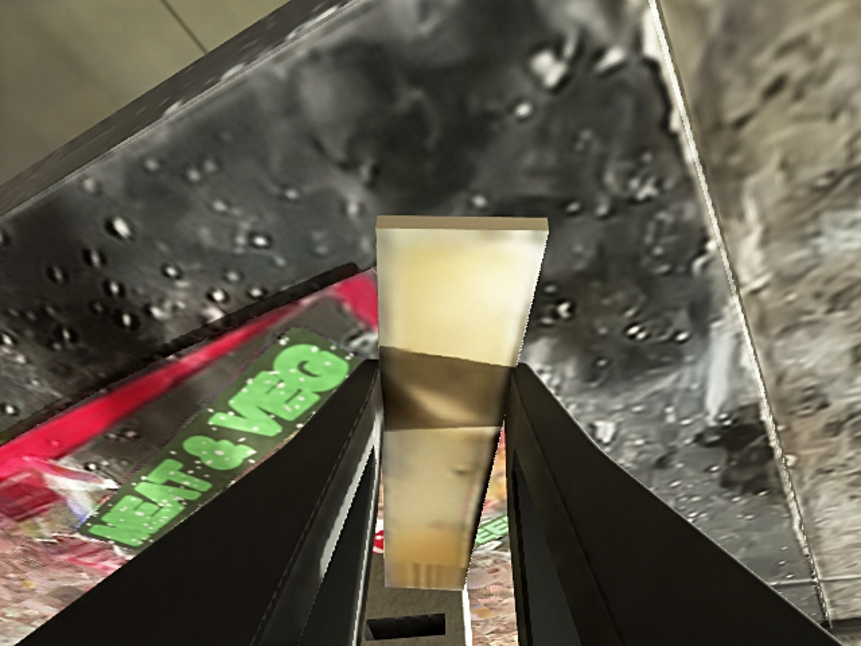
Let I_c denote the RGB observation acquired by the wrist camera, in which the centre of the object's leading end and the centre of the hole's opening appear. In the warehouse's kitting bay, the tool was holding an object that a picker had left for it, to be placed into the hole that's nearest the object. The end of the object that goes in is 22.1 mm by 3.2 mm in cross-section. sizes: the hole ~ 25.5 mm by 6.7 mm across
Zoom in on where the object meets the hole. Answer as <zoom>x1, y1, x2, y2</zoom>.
<zoom>250, 326, 570, 646</zoom>
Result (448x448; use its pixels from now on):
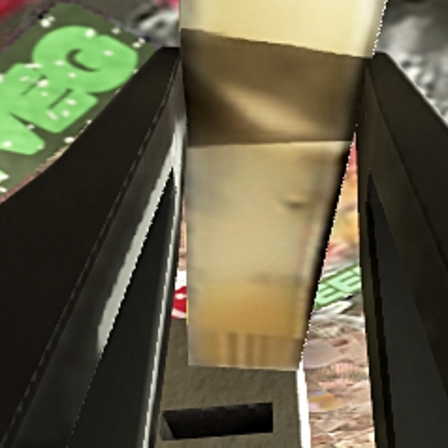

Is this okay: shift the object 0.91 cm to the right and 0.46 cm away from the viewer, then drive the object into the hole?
Not yet. That move goes the wrong way. Tilt the object's rear end 7° to the left and 6° away from the viewer, pivoting on its leading end. Twist it 5° anticlockwise, as seen from its rear end. Move the object 0.91 cm to the left and 0.46 cm away from the viewer. Then slide it straight in.
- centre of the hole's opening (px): (216, 421)
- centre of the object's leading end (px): (243, 362)
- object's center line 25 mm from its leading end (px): (248, 311)
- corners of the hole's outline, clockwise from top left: (161, 410), (272, 401), (273, 432), (160, 441)
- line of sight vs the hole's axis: 22°
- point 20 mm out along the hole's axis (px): (203, 385)
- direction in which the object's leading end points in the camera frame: [-0.04, 0.66, 0.75]
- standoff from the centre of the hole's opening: 3.39 cm
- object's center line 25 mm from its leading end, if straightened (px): (227, 302)
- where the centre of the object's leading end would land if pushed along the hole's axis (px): (261, 426)
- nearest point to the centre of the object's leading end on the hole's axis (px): (193, 357)
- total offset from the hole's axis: 1.02 cm
